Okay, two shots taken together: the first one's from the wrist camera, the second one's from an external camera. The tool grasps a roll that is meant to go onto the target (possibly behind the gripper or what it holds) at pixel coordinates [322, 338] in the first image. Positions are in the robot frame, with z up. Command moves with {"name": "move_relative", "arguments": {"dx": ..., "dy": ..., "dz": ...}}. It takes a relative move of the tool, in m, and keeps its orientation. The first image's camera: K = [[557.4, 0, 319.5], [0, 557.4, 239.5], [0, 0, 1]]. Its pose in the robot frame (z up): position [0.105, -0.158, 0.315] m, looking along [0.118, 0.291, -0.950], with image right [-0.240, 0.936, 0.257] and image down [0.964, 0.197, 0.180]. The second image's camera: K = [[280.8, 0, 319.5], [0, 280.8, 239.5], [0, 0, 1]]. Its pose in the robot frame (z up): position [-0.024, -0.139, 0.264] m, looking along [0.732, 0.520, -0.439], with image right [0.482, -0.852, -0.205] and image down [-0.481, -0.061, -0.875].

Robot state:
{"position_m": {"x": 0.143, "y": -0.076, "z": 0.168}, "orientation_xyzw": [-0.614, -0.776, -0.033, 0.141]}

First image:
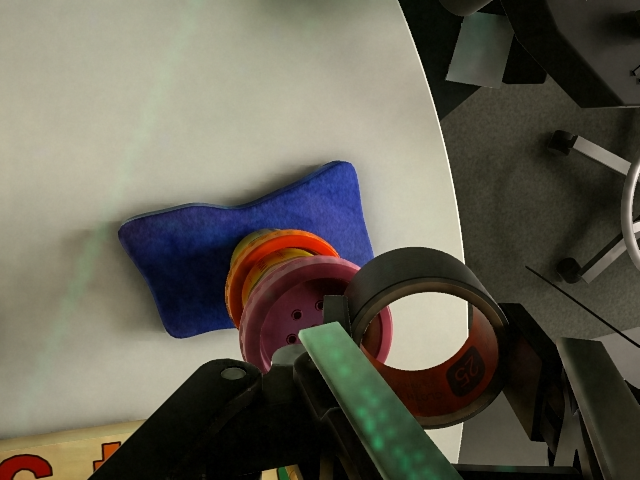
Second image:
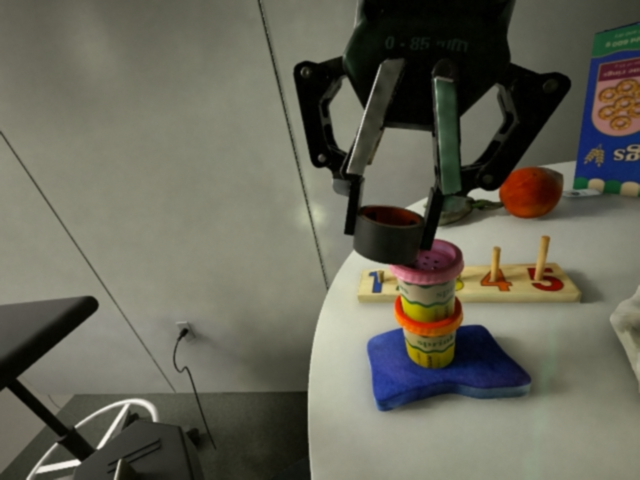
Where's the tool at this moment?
{"x": 0.143, "y": -0.076, "z": 0.168}
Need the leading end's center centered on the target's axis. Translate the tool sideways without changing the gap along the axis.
{"name": "move_relative", "arguments": {"dx": 0.015, "dy": -0.024, "dz": 0.000}}
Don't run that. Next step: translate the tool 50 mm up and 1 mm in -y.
{"name": "move_relative", "arguments": {"dx": 0.000, "dy": -0.001, "dz": 0.050}}
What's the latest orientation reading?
[-0.614, -0.776, -0.033, 0.141]
